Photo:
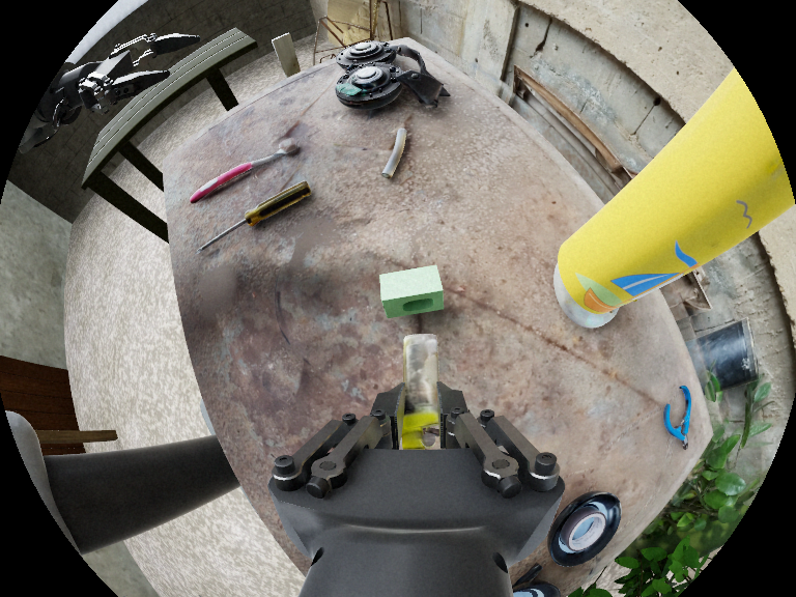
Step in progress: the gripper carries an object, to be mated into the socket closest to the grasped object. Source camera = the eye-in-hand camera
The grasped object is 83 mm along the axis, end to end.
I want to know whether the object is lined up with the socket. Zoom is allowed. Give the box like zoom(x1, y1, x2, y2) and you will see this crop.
zoom(310, 280, 520, 490)
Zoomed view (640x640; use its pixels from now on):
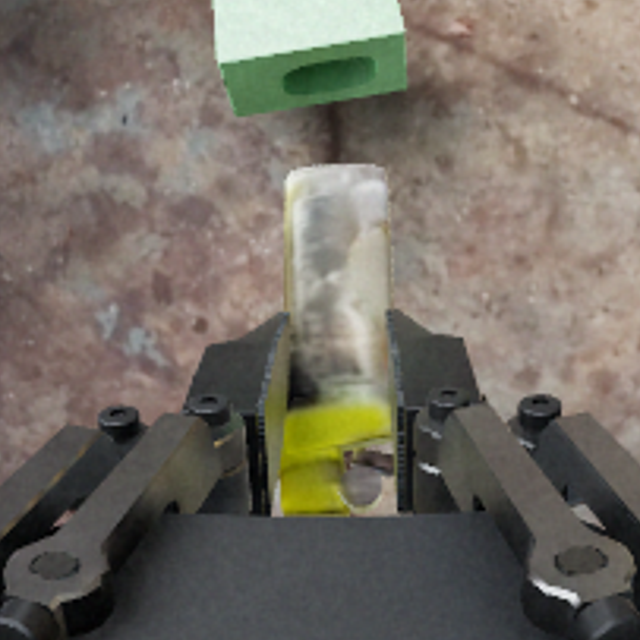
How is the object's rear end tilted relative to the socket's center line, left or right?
left
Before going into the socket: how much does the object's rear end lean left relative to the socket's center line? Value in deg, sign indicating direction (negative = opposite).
6
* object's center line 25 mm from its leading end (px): (338, 265)
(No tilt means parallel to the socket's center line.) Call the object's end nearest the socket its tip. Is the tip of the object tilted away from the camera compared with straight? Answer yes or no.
yes
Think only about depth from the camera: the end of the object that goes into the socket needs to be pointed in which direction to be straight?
Toward the camera
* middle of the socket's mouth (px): (329, 76)
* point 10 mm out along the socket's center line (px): (334, 106)
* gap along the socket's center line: 30 mm
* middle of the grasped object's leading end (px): (335, 176)
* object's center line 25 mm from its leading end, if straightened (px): (349, 268)
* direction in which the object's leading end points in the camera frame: [0.02, -0.71, 0.70]
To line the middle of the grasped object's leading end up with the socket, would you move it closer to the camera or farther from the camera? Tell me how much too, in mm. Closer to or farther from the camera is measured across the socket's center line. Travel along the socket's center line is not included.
0 mm
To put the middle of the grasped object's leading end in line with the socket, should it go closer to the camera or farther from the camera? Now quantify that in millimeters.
0 mm
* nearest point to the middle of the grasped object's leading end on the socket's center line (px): (346, 174)
